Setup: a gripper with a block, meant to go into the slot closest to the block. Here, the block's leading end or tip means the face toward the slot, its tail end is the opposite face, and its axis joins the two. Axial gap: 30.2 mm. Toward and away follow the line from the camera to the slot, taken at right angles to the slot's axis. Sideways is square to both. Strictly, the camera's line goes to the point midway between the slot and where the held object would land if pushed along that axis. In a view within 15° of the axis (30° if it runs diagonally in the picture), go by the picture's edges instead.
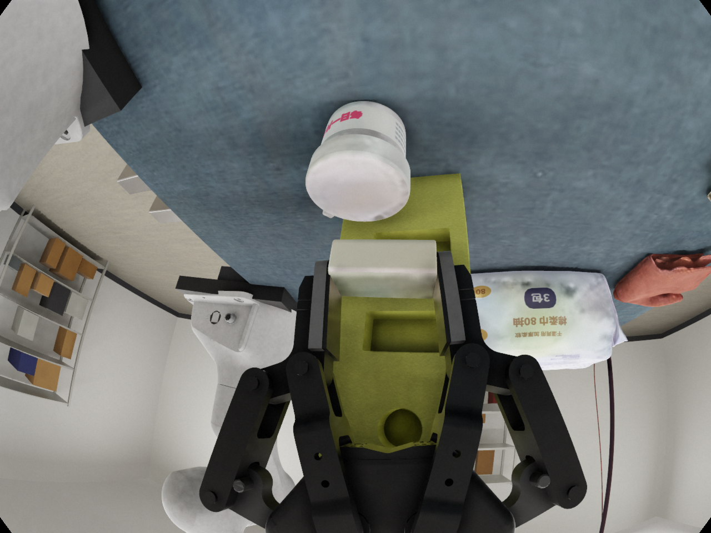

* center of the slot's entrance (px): (407, 331)
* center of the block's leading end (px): (386, 282)
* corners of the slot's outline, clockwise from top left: (366, 311), (452, 310), (451, 352), (362, 350)
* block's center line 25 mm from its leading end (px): (382, 254)
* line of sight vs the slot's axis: 17°
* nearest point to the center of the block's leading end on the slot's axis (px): (396, 313)
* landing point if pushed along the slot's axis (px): (399, 305)
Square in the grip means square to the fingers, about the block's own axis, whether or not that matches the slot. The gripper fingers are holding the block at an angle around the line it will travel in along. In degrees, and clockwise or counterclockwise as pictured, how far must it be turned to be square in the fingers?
6 degrees, counterclockwise
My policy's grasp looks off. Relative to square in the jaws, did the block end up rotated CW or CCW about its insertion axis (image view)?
CW
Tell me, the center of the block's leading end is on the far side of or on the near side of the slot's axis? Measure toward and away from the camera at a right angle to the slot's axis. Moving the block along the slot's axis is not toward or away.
far side
